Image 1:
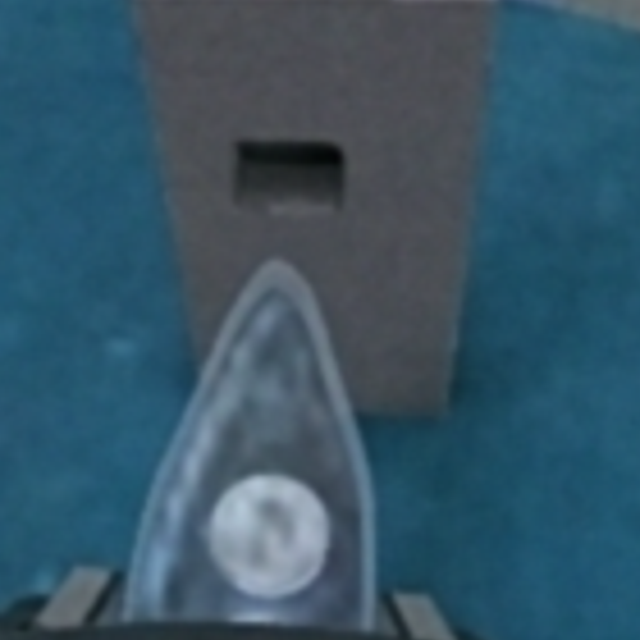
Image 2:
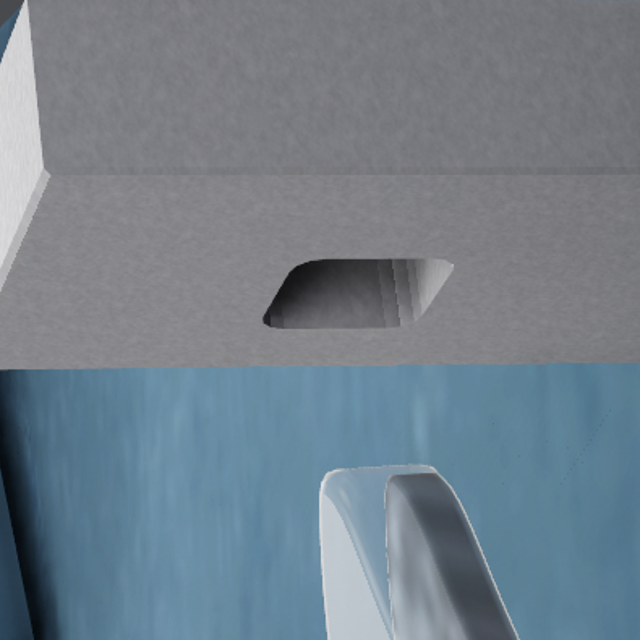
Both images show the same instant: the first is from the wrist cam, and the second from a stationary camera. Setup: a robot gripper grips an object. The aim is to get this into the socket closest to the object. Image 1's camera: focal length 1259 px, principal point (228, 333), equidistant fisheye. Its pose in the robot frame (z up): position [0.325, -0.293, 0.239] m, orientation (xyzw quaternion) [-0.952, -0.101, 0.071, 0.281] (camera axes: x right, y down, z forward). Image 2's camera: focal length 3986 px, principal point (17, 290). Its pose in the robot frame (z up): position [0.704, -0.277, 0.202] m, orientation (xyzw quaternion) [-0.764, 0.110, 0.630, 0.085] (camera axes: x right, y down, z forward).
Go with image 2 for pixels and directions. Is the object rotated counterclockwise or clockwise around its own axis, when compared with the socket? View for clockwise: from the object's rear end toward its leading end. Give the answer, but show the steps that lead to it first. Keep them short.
Across its leading end, its midline runs from (320, 468) to (430, 461)
Matched to the socket, that would run from (319, 470) to (432, 459)
So it's rolled about 6° clockwise
Final answer: Clockwise

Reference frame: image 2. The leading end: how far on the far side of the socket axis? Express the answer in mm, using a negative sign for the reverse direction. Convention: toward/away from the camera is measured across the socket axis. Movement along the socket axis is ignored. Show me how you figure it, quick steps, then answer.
Image 2: leading end at (376, 464), socket at (356, 294)
Image 1: leading end at (277, 275), socket at (286, 178)
Let g be the gap along the axis, d the offset away from image 2's camera, and s the offset to the right in image 2
s ≈ -0.3 mm
In image 2 it looks 18.8 mm out along the axis: 0.92 g + 0.38 d = 18.8
In image 1 it looks 0.0 mm across the axis (right is positive): -0.92 d + 0.39 s = 0.0
Solving: g = 20.5 mm, d = -0.1 mm
Final answer: -0.1

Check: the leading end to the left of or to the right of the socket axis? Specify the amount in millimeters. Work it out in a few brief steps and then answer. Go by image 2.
Leading end at (376, 464), socket at (356, 294)
Gap along the axis ≈ 20.4 mm
Pushed straight in, it lands at (354, 294)
Its miss has a component of 2.7 px left
Scale that way ≈ 8.97 px/mm
Offset = 2.7 / 8.97 = 0.3 mm
Final answer: Left, 0.3 mm

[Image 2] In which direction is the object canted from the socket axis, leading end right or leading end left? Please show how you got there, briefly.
Leading end at (376, 464)
10 mm back along its center line: (394, 550)
If it were straight, that would be at (387, 550)
The difference has a component of 7.8 px right
At about 9.22 px/mm, that's 7.8 / 9.22 = 0.8 mm
Its rear end leans asin(0.8 / 10) = 5° that way, so its leading end points left
Final answer: Left

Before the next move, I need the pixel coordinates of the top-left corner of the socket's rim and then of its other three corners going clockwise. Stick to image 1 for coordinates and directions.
(224, 139), (344, 142), (344, 215), (232, 211)

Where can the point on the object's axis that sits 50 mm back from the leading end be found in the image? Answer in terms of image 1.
(251, 581)

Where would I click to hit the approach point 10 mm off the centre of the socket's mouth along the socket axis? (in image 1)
(282, 225)

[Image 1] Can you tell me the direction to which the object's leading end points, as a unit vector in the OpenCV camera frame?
[0.09, -0.88, 0.47]

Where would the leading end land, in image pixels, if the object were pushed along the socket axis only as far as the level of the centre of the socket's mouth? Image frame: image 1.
(286, 177)

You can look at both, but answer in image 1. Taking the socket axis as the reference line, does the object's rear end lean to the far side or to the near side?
Far side

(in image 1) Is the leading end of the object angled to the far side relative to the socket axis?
No
